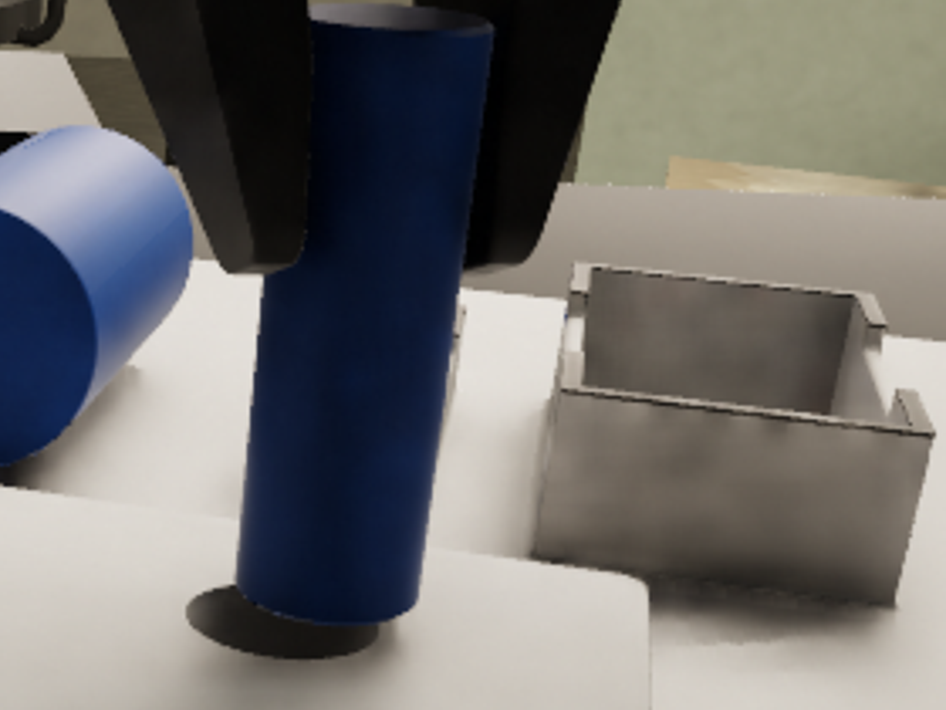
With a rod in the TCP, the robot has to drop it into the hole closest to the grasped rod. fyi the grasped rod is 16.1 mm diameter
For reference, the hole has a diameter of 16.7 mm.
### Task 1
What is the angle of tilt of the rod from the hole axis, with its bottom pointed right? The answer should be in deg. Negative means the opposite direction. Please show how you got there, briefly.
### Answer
Bottom at (325, 592)
30 mm back along its center line: (363, 255)
If it were straight, that would be at (367, 255)
The difference has a component of 4.5 px left
At about 12.35 px/mm, that's 4.5 / 12.35 = 0.4 mm
Its tail end leans asin(0.4 / 30) = 1° that way, so its bottom points right
Answer: 1
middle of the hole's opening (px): (281, 618)
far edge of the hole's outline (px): (286, 584)
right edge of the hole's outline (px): (378, 630)
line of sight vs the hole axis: 68 degrees
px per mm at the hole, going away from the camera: 4.3
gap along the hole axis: 2.7 mm
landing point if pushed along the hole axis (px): (321, 620)
